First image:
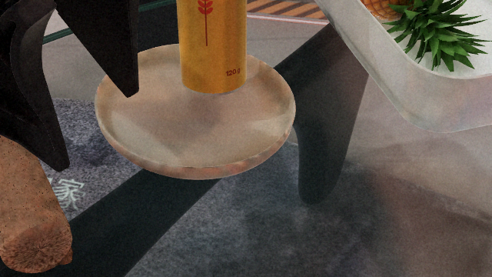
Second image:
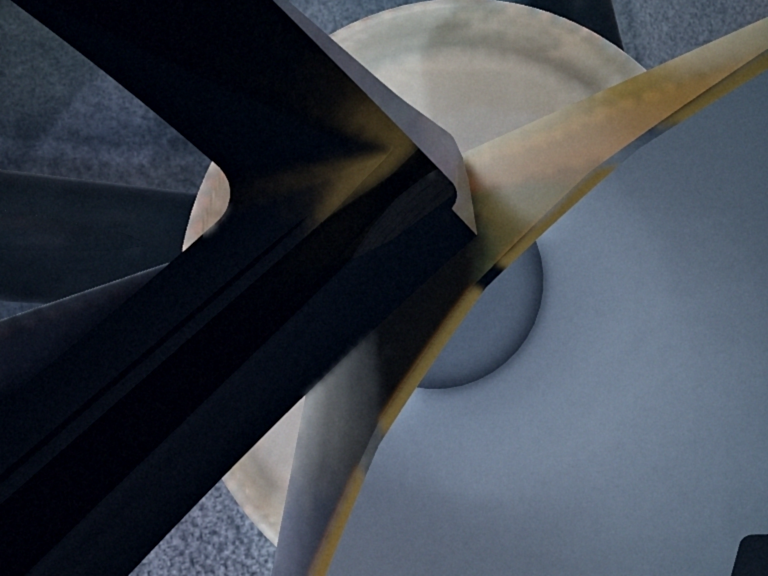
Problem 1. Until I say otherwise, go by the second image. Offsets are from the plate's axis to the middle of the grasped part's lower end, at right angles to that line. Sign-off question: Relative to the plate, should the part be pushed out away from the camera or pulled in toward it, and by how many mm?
Out away from the camera, 21 mm
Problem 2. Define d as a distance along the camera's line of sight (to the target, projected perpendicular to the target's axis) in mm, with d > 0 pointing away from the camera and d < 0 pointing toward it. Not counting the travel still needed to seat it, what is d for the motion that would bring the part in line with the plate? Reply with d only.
21
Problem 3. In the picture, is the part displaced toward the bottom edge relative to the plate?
No
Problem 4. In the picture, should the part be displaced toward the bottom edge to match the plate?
Yes
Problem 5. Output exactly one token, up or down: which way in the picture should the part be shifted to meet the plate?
down
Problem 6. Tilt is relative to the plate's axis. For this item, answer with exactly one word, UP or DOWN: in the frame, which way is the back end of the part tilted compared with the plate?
DOWN
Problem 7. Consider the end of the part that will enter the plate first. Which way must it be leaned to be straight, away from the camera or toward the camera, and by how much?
Toward the camera, 6°
